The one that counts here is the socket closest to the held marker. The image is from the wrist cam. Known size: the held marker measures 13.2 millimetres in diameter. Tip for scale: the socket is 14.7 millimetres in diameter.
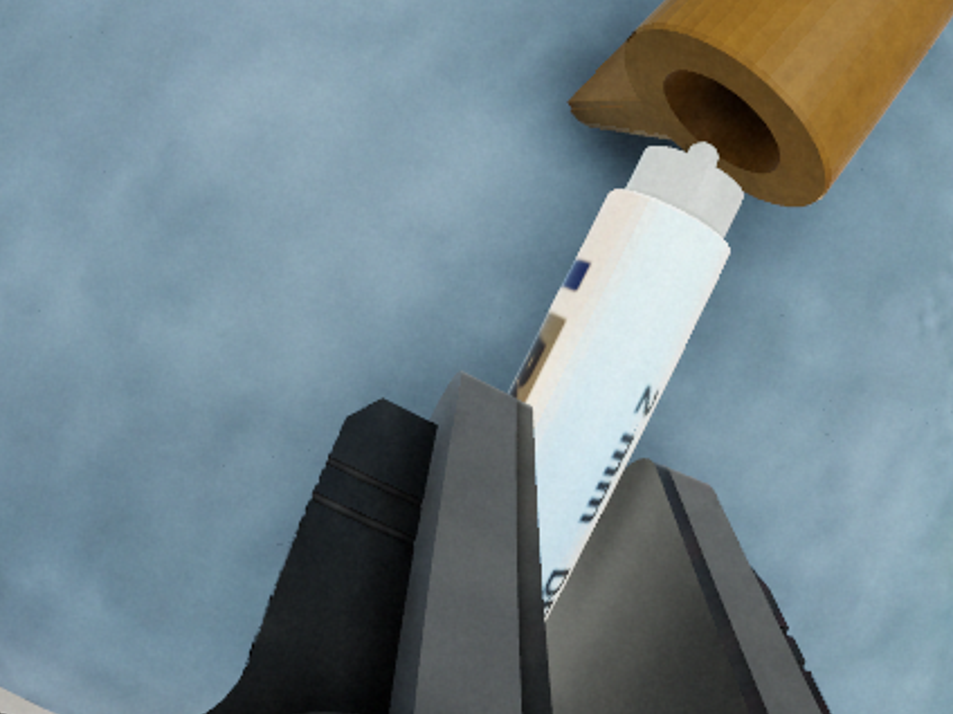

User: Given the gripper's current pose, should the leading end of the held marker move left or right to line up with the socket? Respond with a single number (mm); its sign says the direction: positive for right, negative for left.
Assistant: -1
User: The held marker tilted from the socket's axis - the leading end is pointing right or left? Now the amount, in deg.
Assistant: left, 13°
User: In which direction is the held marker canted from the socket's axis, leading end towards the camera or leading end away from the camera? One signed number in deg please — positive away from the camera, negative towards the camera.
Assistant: -3
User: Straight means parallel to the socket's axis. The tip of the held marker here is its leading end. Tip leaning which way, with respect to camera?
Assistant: Toward the camera.
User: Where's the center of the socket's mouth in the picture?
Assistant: (720, 123)
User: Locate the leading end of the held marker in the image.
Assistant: (709, 144)
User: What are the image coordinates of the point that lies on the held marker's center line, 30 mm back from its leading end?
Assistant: (573, 415)
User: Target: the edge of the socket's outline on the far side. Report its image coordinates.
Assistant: (702, 144)
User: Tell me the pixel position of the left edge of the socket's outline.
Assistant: (664, 78)
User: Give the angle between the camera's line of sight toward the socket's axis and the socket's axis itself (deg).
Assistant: 65°
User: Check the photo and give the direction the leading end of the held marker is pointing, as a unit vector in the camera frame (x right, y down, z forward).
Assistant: [0.44, -0.89, 0.10]
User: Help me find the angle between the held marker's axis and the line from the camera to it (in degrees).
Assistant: 71°
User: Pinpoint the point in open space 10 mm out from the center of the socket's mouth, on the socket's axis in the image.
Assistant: (660, 194)
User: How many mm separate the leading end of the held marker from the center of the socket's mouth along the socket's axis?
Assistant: 3 mm
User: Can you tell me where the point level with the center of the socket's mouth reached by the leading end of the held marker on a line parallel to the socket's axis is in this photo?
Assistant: (724, 126)
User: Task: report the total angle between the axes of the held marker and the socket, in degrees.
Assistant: 13°
